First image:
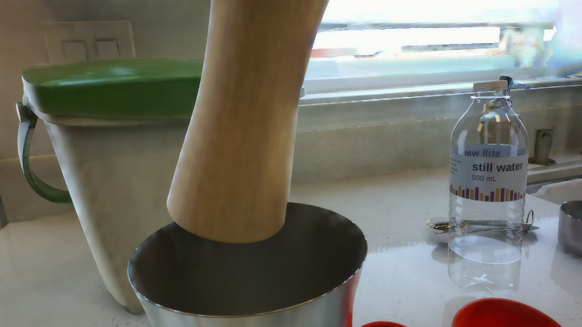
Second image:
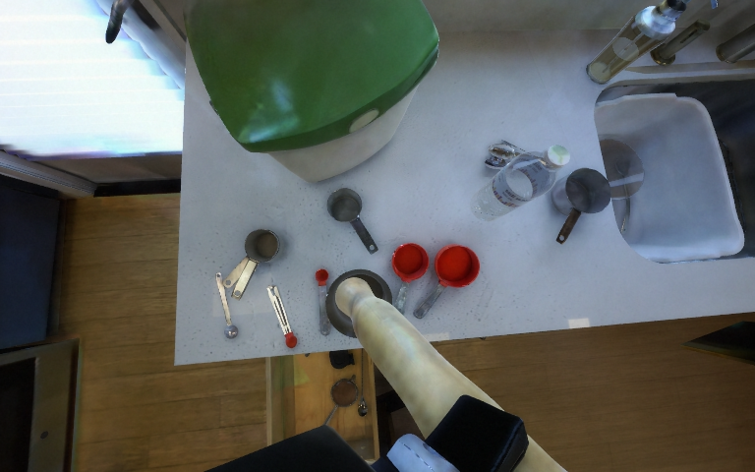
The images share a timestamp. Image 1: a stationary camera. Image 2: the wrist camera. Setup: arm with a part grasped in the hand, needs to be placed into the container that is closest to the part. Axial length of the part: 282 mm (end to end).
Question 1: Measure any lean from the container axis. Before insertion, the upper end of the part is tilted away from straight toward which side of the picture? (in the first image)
Right

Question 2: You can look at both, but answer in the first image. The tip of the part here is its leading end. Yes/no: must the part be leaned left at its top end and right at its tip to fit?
yes

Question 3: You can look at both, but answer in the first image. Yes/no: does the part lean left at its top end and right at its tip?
no

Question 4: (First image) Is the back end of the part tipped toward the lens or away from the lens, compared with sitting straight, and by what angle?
Toward the lens, 9°

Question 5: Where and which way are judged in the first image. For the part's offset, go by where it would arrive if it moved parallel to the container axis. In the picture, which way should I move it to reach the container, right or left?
right

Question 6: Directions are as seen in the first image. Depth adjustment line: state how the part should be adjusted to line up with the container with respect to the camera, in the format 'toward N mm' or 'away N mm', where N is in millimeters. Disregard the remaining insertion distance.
toward 9 mm
